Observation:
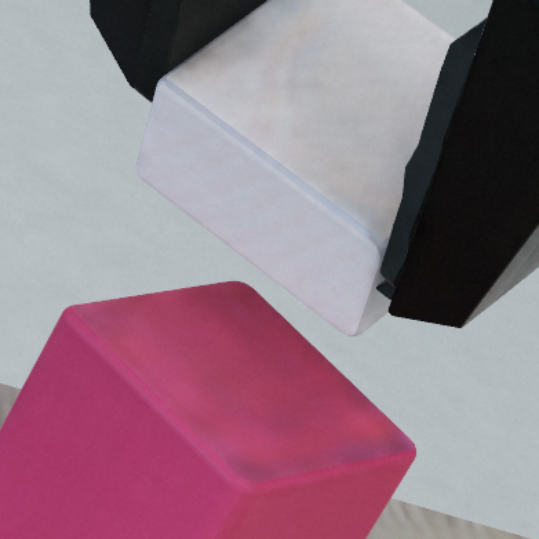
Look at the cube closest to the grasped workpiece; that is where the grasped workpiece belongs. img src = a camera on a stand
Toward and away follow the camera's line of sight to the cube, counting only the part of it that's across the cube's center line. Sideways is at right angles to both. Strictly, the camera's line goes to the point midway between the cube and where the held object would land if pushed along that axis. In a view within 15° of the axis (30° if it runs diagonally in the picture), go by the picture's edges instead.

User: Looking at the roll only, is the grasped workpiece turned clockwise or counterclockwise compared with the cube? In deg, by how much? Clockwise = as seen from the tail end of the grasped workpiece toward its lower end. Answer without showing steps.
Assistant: 10° counterclockwise
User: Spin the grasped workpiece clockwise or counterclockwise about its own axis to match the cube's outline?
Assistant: clockwise
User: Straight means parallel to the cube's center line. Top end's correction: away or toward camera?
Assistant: away
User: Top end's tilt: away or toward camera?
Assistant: toward
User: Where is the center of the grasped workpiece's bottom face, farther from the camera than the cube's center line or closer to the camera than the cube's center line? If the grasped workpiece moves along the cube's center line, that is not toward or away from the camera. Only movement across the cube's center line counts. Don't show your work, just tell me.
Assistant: farther
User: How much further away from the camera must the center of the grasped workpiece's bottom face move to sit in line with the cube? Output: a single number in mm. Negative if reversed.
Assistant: -10.3
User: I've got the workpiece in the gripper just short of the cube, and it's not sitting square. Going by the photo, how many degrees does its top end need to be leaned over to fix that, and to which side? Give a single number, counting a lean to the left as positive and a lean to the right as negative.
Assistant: -9°
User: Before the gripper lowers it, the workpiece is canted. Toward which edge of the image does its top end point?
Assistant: Left
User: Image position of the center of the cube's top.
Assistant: (248, 375)
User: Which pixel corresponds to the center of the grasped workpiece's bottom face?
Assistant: (328, 191)
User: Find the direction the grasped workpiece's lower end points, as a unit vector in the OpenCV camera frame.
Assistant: [-0.11, 0.62, 0.77]
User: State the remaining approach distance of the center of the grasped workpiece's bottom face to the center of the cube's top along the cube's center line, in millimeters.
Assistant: 18.0 mm
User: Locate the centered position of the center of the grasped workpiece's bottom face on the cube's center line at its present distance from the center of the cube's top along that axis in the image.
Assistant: (328, 242)
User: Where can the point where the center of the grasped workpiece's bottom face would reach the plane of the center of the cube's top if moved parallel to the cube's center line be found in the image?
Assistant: (249, 322)
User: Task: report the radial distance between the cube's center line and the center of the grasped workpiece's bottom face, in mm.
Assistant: 10.6
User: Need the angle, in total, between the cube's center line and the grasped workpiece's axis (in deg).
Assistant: 23
